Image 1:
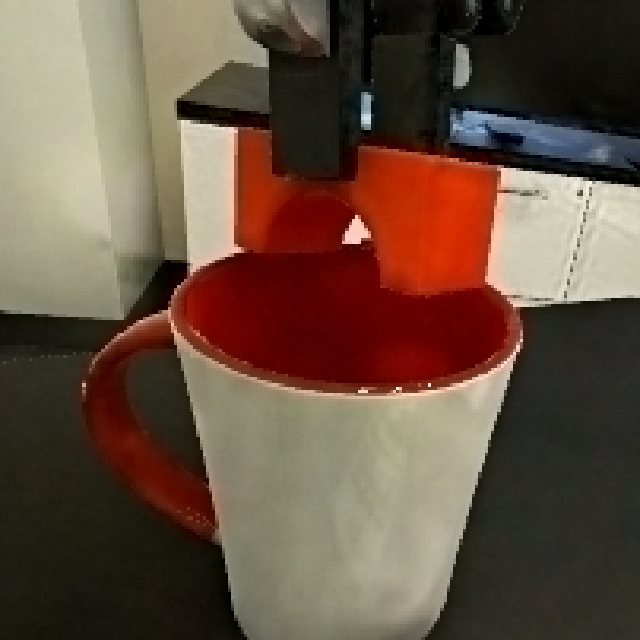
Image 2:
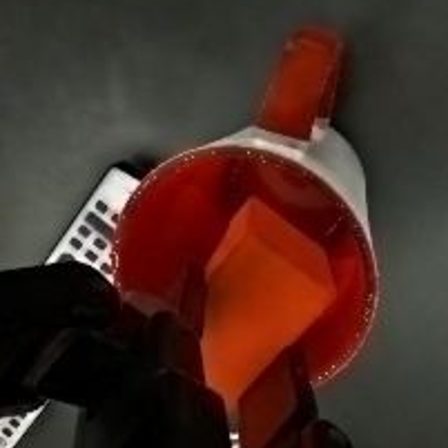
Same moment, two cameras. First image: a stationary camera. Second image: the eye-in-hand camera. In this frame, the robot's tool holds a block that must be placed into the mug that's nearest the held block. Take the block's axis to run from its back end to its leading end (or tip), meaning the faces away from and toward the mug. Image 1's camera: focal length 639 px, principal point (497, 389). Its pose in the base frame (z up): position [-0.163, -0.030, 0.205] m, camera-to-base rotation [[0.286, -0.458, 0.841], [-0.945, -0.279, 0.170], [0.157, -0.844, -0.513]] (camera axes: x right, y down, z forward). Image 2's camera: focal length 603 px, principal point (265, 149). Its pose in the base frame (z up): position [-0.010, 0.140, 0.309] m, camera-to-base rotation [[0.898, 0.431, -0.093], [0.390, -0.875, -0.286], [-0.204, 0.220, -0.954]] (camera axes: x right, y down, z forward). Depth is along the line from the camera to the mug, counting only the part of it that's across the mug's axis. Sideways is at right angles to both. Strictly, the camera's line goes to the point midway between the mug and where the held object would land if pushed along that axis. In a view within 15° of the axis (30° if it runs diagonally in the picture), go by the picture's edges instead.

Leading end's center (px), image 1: (358, 267)
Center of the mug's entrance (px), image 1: (357, 300)
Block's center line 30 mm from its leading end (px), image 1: (367, 146)
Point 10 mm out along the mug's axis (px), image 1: (359, 265)
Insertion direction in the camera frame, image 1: [-0.16, 0.84, 0.51]
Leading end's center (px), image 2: (228, 292)
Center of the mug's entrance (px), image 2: (237, 280)
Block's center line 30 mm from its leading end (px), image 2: (222, 345)
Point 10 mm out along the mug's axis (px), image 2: (229, 293)
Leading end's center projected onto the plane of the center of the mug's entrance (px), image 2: (235, 279)
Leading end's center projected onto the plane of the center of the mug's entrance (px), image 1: (356, 301)

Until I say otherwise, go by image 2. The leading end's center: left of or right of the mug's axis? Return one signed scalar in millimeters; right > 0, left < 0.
-0.5

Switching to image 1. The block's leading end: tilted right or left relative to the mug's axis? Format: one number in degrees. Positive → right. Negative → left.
-1

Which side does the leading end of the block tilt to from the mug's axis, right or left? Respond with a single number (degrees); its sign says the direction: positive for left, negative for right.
+1

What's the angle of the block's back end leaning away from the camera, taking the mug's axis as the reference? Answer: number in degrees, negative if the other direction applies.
+12

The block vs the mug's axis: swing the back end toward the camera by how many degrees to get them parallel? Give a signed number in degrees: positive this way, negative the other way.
+12
